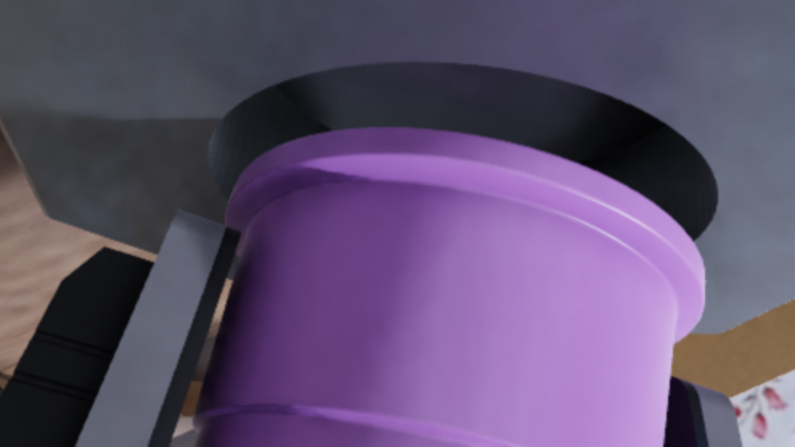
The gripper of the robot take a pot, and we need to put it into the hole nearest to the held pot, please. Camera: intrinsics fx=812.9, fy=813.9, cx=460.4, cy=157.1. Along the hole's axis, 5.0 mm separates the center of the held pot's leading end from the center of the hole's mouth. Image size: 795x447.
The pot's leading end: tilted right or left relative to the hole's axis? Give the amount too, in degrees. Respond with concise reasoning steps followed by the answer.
Leading end at [462, 260]
20 mm back along its center line: [431, 421]
If it were straight, that would be at [447, 426]
The difference has a component of 16.1 px left
At about 8.89 px/mm, that's 16.1 / 8.89 = 1.8 mm
Its rear end leans asin(1.8 / 20) = 5° that way, so its leading end points right
Final answer: Right, 5 degrees

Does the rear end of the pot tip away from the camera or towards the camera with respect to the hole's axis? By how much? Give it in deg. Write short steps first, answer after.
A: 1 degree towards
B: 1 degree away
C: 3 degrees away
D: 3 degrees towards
If it were straight, the pot would be seen about 69° from end-on
It's seen about 66° from end-on
Its rear end leans 69 - 66 = 3° towards the camera, so its leading end points away from the camera
Final answer: D

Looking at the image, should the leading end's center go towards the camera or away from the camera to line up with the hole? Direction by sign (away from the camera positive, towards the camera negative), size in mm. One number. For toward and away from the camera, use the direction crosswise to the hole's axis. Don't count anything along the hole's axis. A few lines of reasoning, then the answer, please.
Leading end at [462, 260], hole at [459, 204]
Gap along the axis ≈ 5.0 mm
Pushed straight in, it lands at [466, 223]
Its miss has a component of 17.7 px away from the camera
Scale that way ≈ 3.27 px/mm
Offset = 17.7 / 3.27 = 5.4 mm
Final answer: -5.4
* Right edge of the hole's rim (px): [706, 228]
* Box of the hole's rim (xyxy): [208, 62, 718, 288]
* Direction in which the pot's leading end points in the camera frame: [0.18, -0.84, 0.52]
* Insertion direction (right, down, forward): [0.09, -0.88, 0.47]
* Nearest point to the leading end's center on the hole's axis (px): [456, 243]
